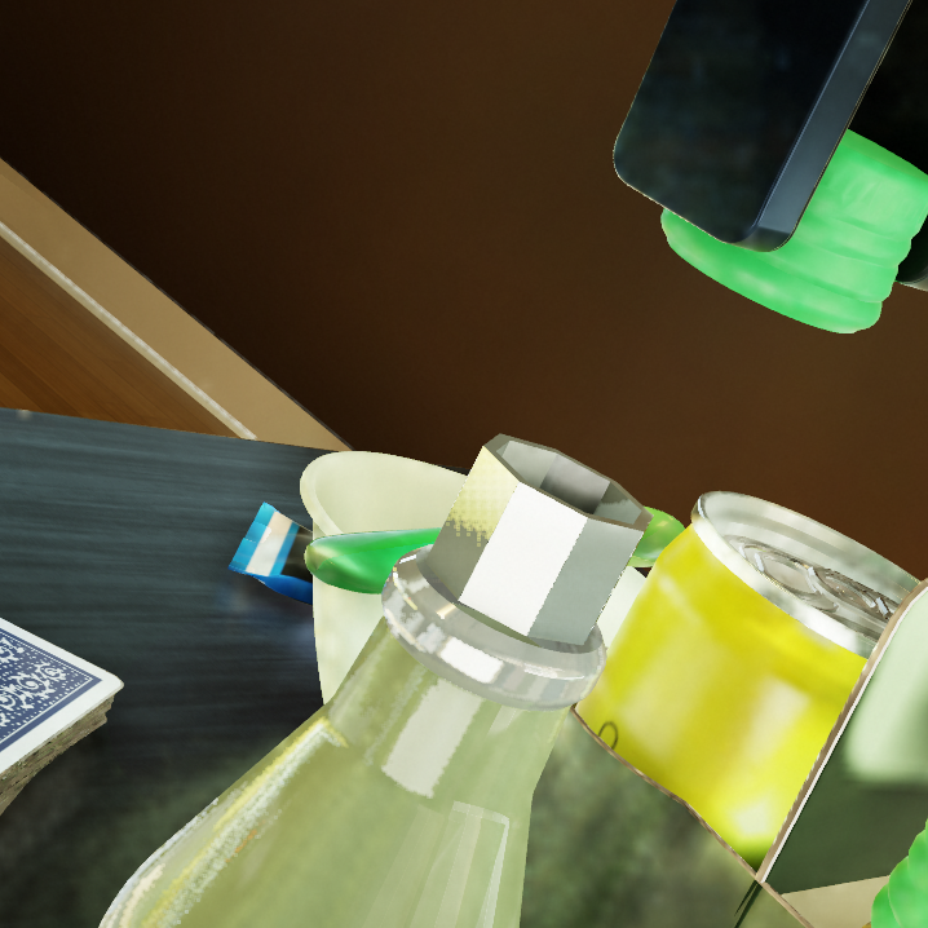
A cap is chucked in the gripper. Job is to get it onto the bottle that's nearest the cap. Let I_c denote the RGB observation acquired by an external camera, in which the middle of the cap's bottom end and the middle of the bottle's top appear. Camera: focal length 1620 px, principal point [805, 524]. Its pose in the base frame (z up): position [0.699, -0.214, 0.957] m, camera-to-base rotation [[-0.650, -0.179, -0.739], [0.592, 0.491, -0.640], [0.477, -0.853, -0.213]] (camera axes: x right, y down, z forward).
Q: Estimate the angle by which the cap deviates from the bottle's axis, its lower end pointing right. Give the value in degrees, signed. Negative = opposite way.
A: 3
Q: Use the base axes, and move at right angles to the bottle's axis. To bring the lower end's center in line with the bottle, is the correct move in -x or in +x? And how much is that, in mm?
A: 10.5 mm +x
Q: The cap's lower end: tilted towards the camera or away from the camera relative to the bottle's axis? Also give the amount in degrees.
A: 4 degrees away
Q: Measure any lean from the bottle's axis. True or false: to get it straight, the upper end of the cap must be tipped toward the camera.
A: False
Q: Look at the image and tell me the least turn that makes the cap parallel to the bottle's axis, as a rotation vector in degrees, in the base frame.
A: [1, -5, 0]
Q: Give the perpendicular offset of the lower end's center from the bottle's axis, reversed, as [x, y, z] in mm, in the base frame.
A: [10.5, -0.9, 0.0]
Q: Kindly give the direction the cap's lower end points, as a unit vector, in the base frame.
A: [-0.08, -0.02, -1.00]
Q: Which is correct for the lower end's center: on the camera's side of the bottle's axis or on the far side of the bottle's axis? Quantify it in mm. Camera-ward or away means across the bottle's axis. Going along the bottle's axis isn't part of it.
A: 6.4 mm to the far side
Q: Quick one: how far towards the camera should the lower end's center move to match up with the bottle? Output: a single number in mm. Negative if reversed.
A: 6.4
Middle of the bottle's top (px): [570, 481]
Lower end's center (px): [762, 284]
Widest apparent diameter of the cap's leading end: 234 px
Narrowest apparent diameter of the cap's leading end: 40 px
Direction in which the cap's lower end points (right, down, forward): [-0.44, 0.85, 0.29]
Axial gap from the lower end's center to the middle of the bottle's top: 28.1 mm
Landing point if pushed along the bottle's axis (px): [645, 504]
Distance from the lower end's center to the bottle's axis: 10.5 mm
